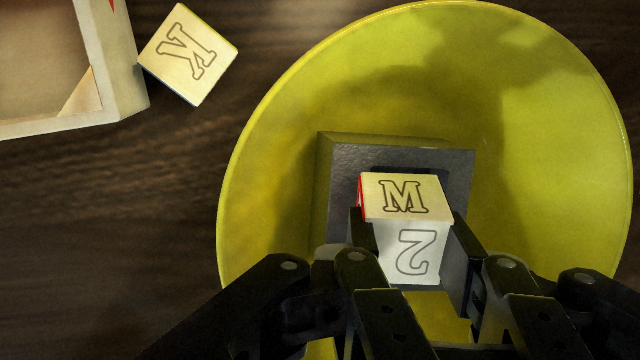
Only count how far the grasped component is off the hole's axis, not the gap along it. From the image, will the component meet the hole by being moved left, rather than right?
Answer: No
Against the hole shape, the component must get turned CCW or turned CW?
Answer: CW
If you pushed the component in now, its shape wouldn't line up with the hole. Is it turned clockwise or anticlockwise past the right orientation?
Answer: It's turned anticlockwise past it.
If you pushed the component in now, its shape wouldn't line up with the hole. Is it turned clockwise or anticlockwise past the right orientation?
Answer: It's turned anticlockwise past it.
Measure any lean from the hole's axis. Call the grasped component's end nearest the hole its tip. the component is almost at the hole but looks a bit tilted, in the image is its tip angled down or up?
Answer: its tip is angled up.
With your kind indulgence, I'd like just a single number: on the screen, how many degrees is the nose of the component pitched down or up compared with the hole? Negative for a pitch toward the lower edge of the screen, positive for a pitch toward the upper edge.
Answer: +17°
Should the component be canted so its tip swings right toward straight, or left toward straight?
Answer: Left
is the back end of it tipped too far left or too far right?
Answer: left
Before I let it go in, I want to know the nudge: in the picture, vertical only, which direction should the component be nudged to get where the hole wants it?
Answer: Down
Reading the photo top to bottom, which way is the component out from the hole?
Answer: Toward the top
